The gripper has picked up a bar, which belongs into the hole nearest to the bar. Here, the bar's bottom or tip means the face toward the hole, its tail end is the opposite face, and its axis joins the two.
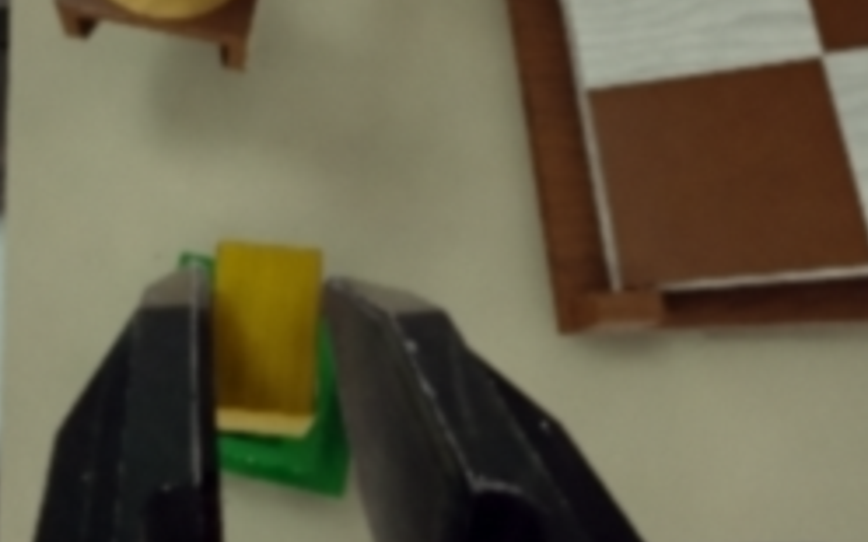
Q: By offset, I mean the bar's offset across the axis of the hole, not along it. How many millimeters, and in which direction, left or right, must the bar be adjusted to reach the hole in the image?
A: 2 mm, right

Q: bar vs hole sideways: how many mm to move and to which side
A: 2 mm, right

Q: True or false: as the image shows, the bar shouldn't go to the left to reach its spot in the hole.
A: True

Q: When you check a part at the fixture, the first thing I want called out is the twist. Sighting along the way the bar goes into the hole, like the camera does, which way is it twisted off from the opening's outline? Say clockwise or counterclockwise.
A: counterclockwise

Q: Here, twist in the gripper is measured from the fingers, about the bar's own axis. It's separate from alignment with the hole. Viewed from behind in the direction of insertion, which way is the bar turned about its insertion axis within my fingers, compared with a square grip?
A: Clockwise

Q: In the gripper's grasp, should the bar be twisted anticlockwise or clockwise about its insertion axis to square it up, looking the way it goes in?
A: Anticlockwise

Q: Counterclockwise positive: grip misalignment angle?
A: -8°

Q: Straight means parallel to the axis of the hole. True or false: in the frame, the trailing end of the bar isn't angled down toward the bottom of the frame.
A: True

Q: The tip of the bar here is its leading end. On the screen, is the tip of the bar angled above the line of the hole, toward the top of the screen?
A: No
